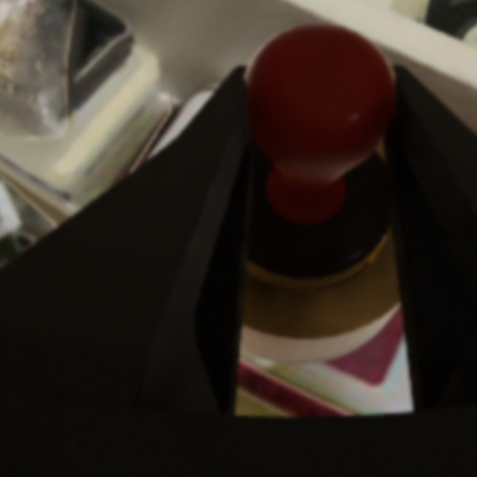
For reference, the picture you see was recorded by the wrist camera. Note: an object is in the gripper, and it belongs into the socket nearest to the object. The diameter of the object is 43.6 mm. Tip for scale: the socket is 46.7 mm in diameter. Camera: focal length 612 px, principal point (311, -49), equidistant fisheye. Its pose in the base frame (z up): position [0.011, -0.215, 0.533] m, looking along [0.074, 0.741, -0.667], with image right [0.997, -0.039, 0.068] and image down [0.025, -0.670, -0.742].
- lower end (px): (302, 210)
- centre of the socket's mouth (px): (303, 210)
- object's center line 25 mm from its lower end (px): (308, 174)
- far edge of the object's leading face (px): (312, 138)
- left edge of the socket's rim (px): (218, 196)
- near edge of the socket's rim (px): (291, 290)
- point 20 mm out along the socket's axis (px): (308, 177)
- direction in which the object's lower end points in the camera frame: [-0.06, 0.70, 0.72]
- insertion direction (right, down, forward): [-0.07, 0.74, 0.67]
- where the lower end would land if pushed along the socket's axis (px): (301, 218)
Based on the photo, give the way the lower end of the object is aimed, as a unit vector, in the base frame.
[0.01, 0.07, -1.00]
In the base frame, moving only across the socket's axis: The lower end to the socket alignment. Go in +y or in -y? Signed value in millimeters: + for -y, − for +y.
-2.5
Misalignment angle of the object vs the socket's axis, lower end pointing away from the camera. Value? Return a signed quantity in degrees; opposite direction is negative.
4
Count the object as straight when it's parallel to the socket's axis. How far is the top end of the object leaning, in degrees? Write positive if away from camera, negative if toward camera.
-4°
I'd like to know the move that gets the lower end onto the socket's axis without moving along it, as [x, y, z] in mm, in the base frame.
[0.7, 2.5, 0.0]
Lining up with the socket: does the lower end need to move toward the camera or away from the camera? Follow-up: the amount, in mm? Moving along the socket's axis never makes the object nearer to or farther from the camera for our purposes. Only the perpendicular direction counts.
away, 2.6 mm
